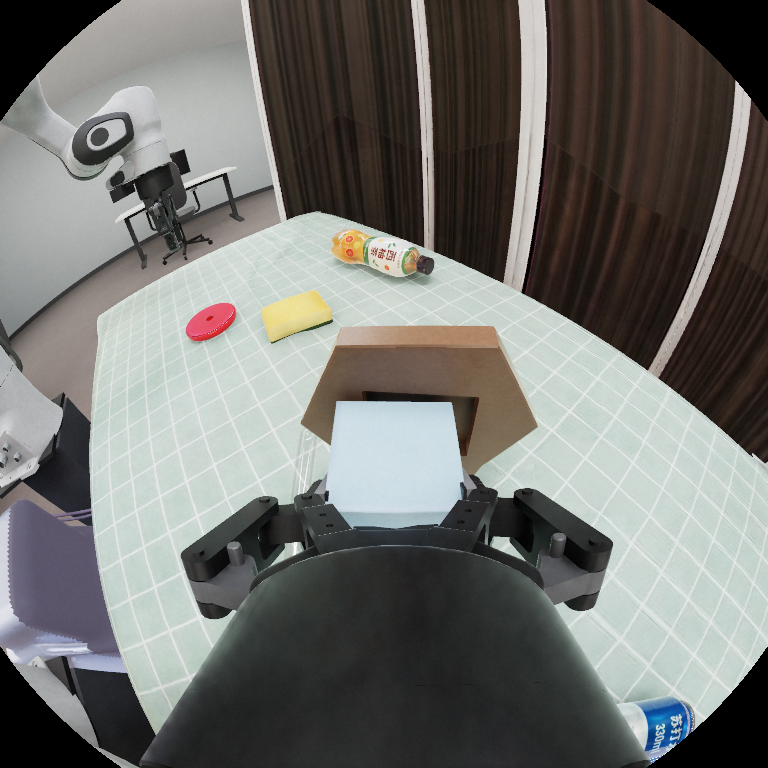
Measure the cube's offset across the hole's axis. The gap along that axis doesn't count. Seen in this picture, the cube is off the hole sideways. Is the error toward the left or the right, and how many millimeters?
Toward the left, 15.8 mm
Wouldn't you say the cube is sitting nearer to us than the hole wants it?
No
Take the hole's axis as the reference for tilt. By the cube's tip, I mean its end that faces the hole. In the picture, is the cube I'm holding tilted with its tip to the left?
Yes
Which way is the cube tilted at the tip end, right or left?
Left
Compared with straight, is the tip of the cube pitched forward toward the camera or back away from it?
The tip is pitched back away from the camera.
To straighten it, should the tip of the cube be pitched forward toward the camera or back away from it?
The tip should be pitched forward toward the camera.
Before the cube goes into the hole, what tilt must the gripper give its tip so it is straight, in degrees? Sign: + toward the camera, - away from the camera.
+3°
